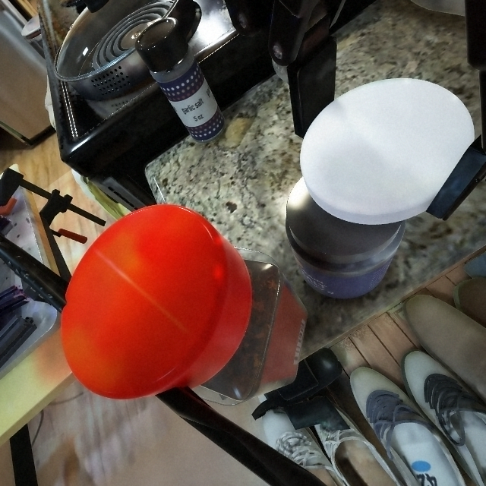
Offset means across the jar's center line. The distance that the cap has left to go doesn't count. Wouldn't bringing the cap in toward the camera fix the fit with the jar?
Yes

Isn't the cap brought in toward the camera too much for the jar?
No

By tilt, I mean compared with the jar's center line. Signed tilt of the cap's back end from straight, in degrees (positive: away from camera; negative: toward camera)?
-9°

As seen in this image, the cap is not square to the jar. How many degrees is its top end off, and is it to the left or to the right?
2 degrees, to the left

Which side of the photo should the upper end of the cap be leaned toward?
The right.

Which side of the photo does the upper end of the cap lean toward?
The left.

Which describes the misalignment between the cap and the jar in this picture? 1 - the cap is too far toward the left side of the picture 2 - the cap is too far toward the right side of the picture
2
